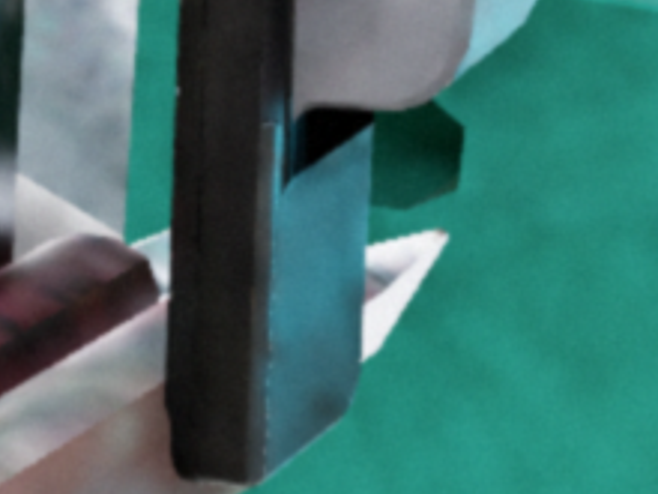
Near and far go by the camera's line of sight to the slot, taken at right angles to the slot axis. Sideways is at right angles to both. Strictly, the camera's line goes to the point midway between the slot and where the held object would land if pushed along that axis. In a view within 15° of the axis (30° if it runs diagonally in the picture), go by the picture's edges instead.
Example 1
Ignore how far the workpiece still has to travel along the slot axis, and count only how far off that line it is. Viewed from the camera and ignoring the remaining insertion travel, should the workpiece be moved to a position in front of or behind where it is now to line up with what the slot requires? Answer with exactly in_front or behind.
behind
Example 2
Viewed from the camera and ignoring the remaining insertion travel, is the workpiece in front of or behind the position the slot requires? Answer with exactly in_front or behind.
in_front
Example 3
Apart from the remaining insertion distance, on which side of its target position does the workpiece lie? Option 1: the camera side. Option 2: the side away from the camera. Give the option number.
1
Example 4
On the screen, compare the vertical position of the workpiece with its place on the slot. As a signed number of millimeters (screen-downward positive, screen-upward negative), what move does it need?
-7.8 mm
